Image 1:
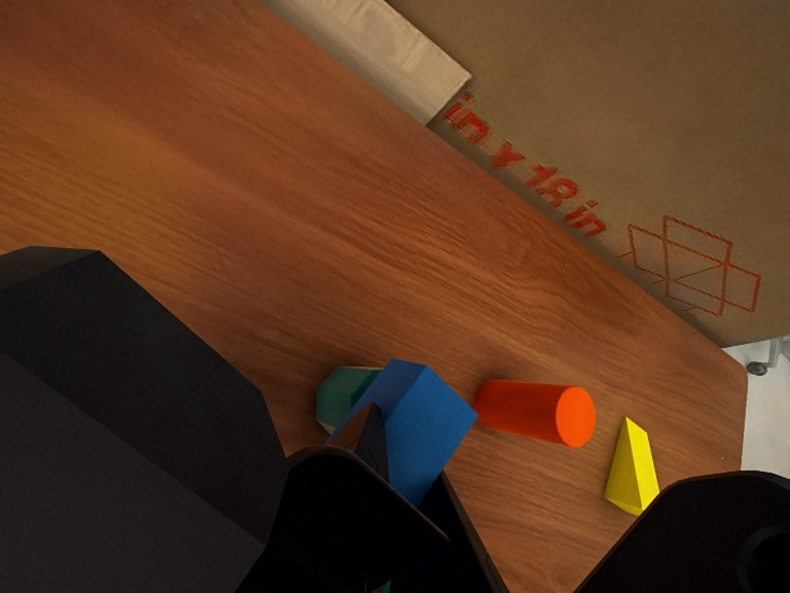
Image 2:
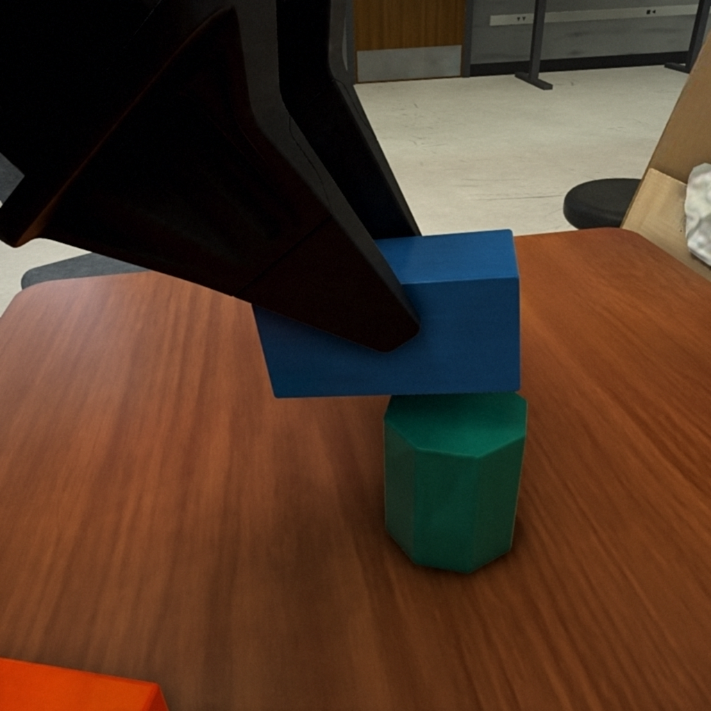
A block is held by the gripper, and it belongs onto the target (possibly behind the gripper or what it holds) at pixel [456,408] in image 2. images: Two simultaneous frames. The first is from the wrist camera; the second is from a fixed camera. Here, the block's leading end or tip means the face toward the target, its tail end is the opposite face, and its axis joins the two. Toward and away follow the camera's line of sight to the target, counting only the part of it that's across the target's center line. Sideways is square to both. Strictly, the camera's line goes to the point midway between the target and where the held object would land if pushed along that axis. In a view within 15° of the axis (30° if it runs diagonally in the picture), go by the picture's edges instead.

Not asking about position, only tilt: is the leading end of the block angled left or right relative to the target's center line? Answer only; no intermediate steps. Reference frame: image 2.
right
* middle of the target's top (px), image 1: [388, 412]

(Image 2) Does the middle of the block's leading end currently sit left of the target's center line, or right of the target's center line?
left

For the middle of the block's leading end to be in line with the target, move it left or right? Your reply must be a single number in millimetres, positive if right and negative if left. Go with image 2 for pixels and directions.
+14.9
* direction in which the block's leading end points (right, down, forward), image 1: [-0.42, 0.05, 0.91]
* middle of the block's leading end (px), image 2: [398, 365]
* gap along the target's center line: 9.1 mm

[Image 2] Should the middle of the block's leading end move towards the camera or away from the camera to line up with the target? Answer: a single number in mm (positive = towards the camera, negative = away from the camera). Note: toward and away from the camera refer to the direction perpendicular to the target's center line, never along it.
+5.4

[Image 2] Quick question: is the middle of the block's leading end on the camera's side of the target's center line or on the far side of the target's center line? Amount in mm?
5.4 mm to the far side
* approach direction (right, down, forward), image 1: [-0.49, 0.11, 0.86]
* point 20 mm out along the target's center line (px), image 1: [413, 418]

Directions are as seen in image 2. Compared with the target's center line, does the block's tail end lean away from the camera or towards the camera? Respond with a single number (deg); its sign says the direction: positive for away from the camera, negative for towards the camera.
+1
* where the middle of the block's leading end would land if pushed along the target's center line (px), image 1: [359, 436]
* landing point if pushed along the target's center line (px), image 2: [398, 394]
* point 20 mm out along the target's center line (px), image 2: [459, 340]
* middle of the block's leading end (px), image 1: [369, 440]
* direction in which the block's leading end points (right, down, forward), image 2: [0.14, 0.85, 0.50]
